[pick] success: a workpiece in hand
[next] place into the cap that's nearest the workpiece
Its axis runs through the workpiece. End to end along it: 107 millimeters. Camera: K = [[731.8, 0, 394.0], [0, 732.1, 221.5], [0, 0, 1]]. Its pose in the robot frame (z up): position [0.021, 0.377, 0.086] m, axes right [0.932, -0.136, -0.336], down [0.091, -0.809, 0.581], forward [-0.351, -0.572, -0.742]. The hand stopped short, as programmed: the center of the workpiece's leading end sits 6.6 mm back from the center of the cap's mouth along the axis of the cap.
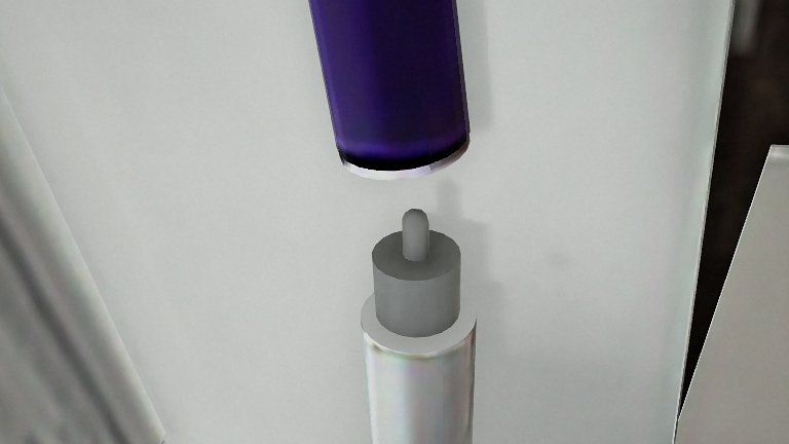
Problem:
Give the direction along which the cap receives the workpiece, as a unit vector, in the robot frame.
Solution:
[0.00, 1.00, 0.00]
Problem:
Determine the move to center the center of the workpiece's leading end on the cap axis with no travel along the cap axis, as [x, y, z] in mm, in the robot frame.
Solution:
[-0.8, 0.0, -1.6]
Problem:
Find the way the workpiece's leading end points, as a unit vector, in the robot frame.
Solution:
[0.08, 0.99, -0.07]
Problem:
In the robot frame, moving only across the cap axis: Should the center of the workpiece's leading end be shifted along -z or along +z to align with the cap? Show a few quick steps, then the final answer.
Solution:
Move right ≈ -0.1 mm, along [0.92, 0.00, -0.40]
Move farther from the camera ≈ 1.8 mm, along [-0.40, 0.00, -0.92]
z: -0.1 × -0.4 + 1.8 × -0.92 = -1.6 mm
So: -z
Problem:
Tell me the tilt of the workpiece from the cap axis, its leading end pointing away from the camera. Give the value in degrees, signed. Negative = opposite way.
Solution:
2
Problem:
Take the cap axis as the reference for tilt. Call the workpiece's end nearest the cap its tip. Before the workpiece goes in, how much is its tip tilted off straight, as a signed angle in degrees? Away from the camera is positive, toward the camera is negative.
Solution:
+2°
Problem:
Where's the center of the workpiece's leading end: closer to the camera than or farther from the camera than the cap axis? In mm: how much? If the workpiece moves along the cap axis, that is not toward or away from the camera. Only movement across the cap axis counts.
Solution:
1.8 mm closer
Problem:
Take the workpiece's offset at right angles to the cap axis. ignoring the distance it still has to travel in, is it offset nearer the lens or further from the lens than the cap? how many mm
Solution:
nearer the lens, 1.8 mm
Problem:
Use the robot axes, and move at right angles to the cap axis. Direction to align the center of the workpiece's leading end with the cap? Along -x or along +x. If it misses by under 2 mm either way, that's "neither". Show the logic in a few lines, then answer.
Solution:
Move right ≈ -0.1 mm, along [0.92, 0.00, -0.40]
Move farther from the camera ≈ 1.8 mm, along [-0.40, 0.00, -0.92]
x: -0.1 × 0.92 + 1.8 × -0.4 = -0.8 mm
So: neither
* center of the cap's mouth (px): (404, 144)
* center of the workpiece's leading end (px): (414, 210)
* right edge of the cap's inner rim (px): (459, 136)
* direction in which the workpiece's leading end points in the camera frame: [-0.04, -0.84, -0.54]
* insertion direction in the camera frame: [-0.14, -0.81, -0.57]
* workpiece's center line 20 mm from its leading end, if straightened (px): (435, 351)
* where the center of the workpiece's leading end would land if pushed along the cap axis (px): (406, 153)
